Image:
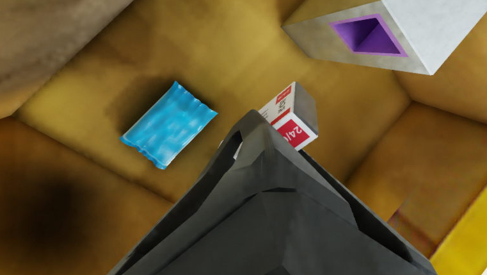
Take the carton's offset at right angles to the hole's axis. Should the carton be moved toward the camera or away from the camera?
toward the camera
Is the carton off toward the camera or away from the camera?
away from the camera
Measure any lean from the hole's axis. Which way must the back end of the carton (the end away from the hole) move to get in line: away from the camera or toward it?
Toward it
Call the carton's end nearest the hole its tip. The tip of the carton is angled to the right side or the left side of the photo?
It is angled to the right side.
